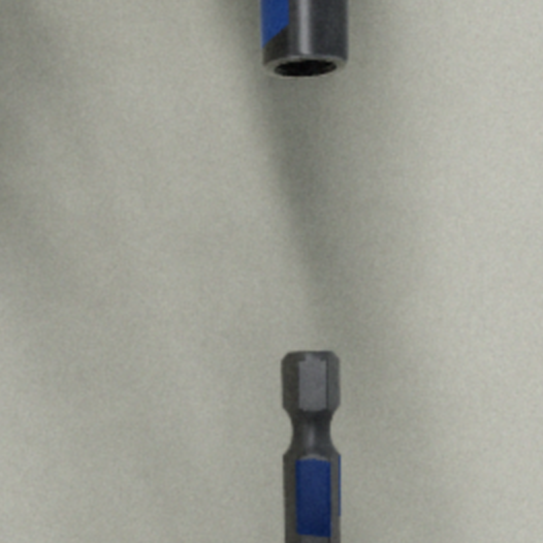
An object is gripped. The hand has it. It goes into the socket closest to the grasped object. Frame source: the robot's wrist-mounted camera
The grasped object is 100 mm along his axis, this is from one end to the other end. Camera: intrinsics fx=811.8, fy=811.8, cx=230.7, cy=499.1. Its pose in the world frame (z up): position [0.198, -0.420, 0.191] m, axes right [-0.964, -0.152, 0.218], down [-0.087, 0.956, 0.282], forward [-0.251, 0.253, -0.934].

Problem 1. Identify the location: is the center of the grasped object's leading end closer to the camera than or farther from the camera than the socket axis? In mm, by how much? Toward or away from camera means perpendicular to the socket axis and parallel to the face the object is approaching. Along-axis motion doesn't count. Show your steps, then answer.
Leading end at (310, 350), socket at (305, 68)
Gap along the axis ≈ 32.5 mm
Pushed straight in, it lands at (307, 54)
Its miss has a component of 14.1 px closer to the camera
Scale that way ≈ 2.3 px/mm
Offset = 14.1 / 2.3 = 6.1 mm
Answer: 6.1 mm closer
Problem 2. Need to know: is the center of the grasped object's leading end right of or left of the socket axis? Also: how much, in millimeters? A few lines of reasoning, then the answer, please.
Leading end at (310, 350), socket at (305, 68)
Gap along the axis ≈ 32.5 mm
Pushed straight in, it lands at (307, 54)
Its miss has a component of 2.7 px right
Scale that way ≈ 8.76 px/mm
Offset = 2.7 / 8.76 = 0.3 mm
Answer: 0.3 mm right
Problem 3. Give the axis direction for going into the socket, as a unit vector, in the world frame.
[0.18, -0.98, -0.04]
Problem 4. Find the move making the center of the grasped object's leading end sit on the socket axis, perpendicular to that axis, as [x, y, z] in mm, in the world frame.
[-1.6, 0.0, -5.9]
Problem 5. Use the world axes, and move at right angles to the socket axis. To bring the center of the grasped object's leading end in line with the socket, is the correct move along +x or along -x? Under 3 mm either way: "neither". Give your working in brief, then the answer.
Move right ≈ -0.3 mm, along [-0.93, -0.18, 0.31]
Move farther from the camera ≈ 6.1 mm, along [-0.31, -0.01, -0.95]
x: -0.3 × -0.93 + 6.1 × -0.31 = -1.6 mm
Answer: neither
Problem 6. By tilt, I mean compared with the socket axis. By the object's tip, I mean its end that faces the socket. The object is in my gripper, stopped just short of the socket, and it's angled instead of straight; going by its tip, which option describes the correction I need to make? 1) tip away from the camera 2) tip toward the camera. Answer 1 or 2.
2
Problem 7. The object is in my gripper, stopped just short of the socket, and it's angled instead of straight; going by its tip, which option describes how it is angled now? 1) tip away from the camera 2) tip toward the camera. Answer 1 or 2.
1
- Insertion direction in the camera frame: [-0.03, -0.97, -0.25]
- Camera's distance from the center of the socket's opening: 10.9 cm
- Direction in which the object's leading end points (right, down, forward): [-0.03, -0.98, -0.20]
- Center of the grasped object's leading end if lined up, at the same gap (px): (307, 347)
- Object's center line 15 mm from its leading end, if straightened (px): (311, 471)
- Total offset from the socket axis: 6.1 mm
